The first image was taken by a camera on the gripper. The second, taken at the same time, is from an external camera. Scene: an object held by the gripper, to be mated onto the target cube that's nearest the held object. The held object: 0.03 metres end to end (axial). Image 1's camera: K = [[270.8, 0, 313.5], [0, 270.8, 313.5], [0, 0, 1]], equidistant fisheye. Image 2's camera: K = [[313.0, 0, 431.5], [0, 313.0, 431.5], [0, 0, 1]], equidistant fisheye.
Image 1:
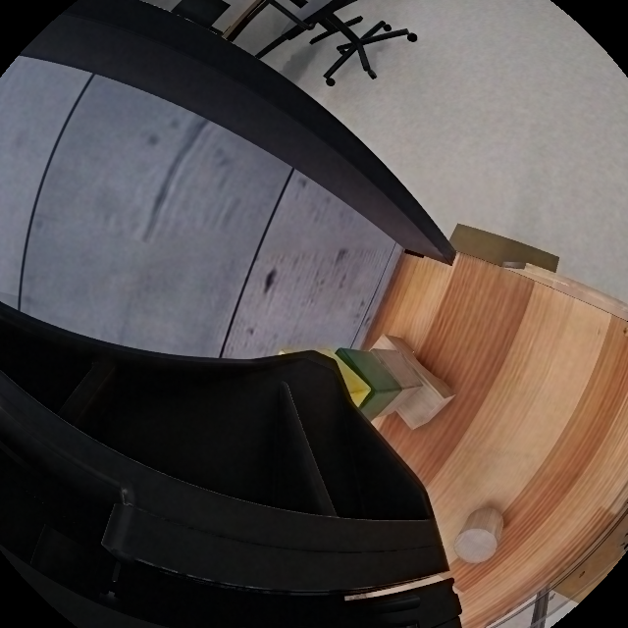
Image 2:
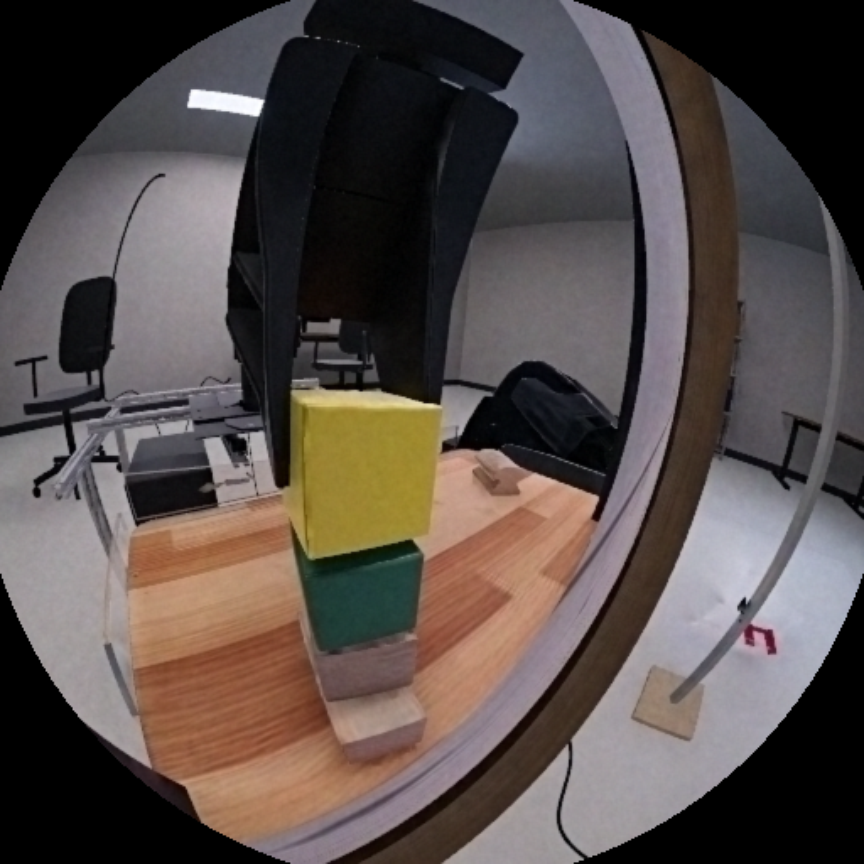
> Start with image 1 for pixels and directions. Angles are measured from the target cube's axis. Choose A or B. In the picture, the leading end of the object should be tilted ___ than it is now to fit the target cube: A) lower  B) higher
A
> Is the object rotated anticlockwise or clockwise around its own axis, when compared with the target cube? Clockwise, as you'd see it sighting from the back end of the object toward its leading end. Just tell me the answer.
Anticlockwise
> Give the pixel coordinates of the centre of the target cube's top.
(338, 389)
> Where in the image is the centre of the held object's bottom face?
(334, 390)
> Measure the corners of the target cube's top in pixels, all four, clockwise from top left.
(338, 345), (376, 392), (337, 432), (307, 385)
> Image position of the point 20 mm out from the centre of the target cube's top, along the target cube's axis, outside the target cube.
(308, 391)
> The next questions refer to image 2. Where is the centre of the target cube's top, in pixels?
(348, 530)
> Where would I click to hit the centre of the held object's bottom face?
(349, 519)
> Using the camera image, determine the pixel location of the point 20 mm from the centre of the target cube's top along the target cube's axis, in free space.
(347, 454)
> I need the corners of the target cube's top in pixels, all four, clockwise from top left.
(286, 507), (382, 495), (427, 554), (300, 579)
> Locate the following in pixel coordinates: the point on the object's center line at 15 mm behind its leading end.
(350, 460)
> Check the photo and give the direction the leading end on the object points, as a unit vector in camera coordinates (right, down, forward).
[-0.10, 0.98, 0.19]
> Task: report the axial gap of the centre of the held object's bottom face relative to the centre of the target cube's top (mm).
2.9 mm
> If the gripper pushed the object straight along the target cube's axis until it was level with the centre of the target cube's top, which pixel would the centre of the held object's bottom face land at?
(349, 528)
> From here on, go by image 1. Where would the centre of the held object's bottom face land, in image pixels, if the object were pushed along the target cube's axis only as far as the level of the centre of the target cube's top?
(338, 390)
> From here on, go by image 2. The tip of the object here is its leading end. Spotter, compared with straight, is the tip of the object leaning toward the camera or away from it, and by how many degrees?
Toward the camera, 4.7°
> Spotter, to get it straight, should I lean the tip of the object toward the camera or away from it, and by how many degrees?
Away from the camera, 4.7°
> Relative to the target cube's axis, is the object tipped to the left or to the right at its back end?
Right
